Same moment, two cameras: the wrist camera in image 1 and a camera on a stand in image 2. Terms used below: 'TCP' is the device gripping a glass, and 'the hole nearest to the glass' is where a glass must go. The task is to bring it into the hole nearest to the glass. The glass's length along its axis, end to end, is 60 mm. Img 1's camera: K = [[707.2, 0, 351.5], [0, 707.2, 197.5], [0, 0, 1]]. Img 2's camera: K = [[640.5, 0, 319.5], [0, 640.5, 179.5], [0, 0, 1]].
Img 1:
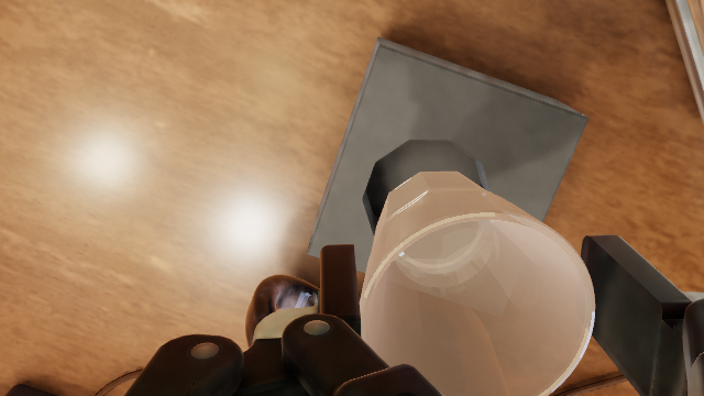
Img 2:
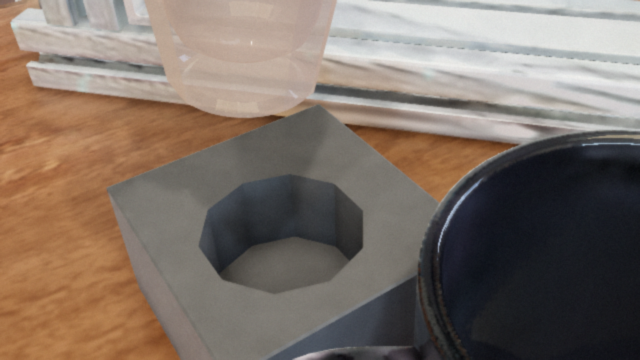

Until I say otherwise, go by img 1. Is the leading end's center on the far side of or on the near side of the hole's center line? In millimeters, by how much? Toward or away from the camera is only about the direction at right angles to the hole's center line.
near side, 6.6 mm
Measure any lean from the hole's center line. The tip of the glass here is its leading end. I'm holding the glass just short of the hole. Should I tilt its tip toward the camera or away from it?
Away from the camera.
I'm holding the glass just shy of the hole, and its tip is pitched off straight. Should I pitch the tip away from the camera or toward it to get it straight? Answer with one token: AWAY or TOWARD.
AWAY
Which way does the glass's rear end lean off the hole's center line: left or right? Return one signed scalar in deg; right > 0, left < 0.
+3
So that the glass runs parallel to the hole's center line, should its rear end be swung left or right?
left
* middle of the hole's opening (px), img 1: (427, 200)
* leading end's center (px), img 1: (435, 224)
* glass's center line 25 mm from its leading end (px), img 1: (450, 258)
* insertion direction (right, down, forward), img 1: [0.02, -0.27, 0.96]
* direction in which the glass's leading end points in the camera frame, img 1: [-0.05, -0.34, 0.94]
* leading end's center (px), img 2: (244, 78)
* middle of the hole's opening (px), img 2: (282, 228)
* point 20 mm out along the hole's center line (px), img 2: (277, 174)
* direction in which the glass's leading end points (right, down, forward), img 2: [-0.07, 0.77, 0.64]
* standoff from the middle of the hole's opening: 47.9 mm
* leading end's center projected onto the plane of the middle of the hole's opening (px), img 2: (262, 221)
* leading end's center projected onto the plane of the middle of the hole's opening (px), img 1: (423, 183)
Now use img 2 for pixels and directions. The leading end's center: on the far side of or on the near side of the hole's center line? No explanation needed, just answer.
far side
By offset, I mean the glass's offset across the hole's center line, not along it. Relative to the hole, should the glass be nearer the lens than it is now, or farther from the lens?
Nearer
